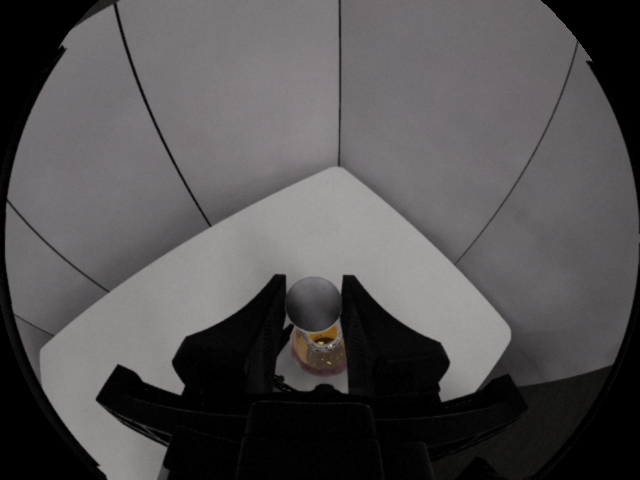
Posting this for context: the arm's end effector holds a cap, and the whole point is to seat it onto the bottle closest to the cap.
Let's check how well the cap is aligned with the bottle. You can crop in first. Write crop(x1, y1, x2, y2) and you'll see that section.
crop(260, 240, 380, 360)
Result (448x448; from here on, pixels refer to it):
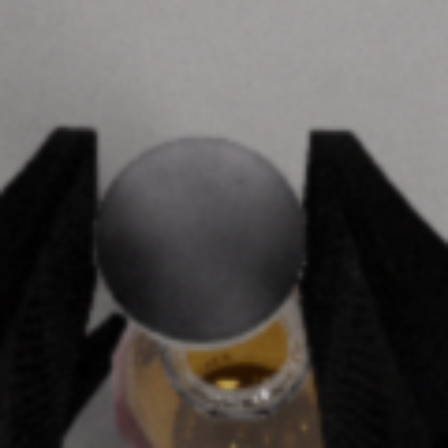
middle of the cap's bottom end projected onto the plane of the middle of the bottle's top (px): (210,296)
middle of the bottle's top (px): (235,327)

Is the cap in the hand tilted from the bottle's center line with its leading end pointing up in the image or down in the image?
up
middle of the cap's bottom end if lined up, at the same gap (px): (230,289)
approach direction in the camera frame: [0.04, 0.58, 0.82]
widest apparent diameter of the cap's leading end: 197 px
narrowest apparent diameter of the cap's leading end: 189 px

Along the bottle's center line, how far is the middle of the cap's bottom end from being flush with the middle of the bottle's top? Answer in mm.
Unclear when looking along the axis: probably 14 to 30 mm. A look from the side would help.
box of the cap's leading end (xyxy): [104, 159, 300, 350]
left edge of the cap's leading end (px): (103,251)

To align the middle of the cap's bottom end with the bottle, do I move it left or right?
right

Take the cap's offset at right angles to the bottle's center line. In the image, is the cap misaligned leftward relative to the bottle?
Yes
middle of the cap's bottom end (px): (202,252)
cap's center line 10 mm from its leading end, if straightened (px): (197,231)
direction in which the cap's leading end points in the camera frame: [0.00, 0.48, 0.88]

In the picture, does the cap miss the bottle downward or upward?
It misses upward in the picture.

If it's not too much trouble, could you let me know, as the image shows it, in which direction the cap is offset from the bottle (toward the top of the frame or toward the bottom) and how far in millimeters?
Toward the top of the frame, 6 mm
